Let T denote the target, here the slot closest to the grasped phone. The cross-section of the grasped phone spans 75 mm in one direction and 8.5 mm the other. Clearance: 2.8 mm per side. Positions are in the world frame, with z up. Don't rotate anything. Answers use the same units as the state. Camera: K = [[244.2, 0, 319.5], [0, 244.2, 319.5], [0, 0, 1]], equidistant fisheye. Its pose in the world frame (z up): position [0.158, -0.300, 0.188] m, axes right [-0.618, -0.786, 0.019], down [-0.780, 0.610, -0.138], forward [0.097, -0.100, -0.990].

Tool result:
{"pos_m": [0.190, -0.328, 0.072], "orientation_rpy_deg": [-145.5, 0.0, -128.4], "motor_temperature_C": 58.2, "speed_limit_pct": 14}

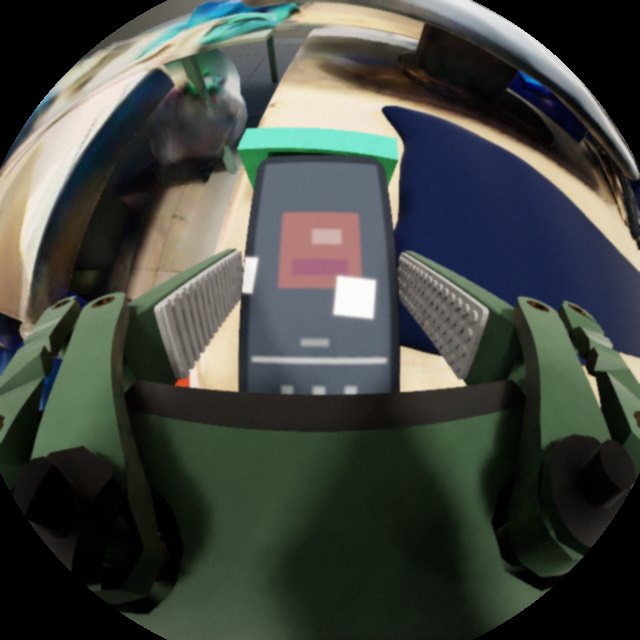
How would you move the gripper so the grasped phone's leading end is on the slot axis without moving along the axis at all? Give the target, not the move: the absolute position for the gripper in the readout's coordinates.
[0.191, -0.327, 0.047]
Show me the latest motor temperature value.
58.2 C
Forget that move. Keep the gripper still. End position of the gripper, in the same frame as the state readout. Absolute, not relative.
[0.190, -0.328, 0.072]
